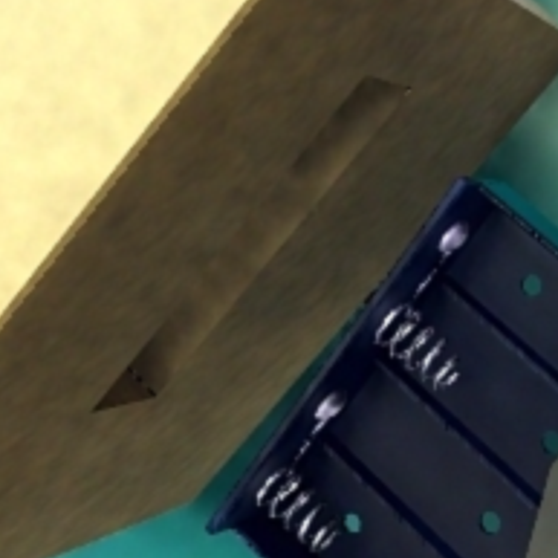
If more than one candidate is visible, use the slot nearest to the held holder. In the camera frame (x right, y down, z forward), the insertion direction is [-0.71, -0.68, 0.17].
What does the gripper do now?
Swing the held holder's tail end 2.3° left and 5.2° away from the camera, pivoting on its leading end. Roll it 2.0° clockwise, as seen from its tail end. Then guide it straight in.
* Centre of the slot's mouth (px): [252, 249]
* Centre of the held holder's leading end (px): [350, 351]
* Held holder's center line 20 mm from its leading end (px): [452, 445]
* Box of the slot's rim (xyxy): [89, 74, 411, 413]
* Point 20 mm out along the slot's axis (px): [347, 344]
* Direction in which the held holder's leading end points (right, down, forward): [-0.74, -0.63, 0.25]
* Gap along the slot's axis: 21.1 mm
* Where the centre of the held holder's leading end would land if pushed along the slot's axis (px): [250, 249]
